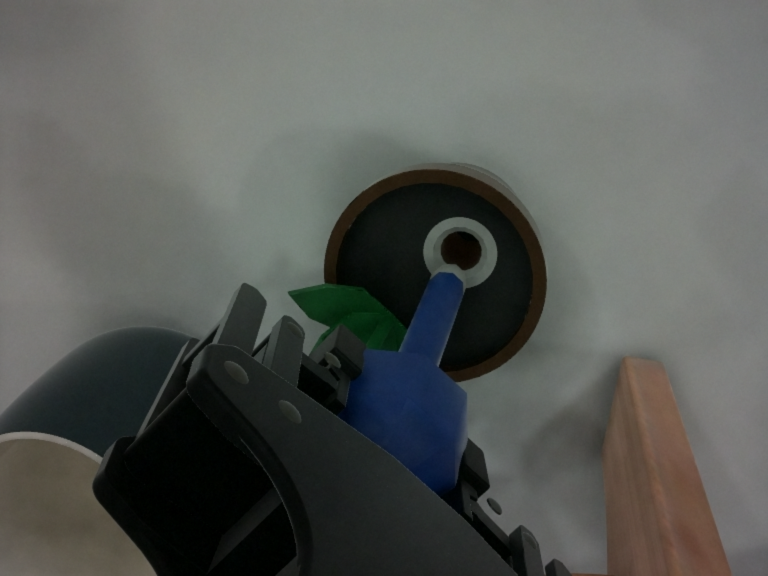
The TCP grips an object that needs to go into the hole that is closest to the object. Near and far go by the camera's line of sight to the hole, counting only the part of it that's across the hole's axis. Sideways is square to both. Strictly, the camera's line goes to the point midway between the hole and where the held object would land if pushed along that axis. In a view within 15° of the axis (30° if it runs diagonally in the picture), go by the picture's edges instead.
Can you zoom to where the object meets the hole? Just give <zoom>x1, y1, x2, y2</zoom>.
<zoom>360, 190, 540, 370</zoom>
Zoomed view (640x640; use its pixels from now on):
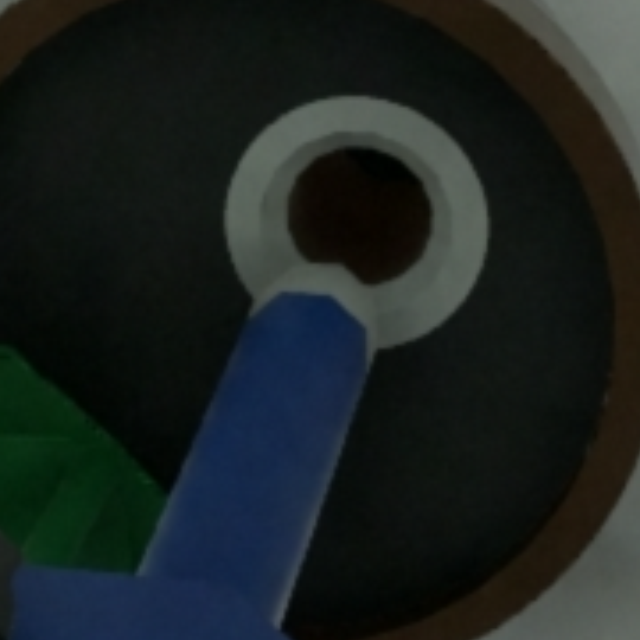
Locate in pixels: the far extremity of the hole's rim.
[320, 303]
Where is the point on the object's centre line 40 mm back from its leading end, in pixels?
[222, 564]
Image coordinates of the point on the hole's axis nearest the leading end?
[353, 229]
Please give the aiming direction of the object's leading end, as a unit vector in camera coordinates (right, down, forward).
[0.25, -0.48, 0.84]
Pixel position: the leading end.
[322, 307]
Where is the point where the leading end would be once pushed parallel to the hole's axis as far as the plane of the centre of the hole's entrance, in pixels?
[324, 302]
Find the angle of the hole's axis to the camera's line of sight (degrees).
18 deg
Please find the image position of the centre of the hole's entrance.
[355, 225]
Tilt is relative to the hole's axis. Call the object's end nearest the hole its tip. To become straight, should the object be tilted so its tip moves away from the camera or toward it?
It should be tilted so its tip moves away from the camera.
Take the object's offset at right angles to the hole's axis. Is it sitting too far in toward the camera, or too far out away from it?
Too far out away from it
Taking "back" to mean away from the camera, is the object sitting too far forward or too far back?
too far back
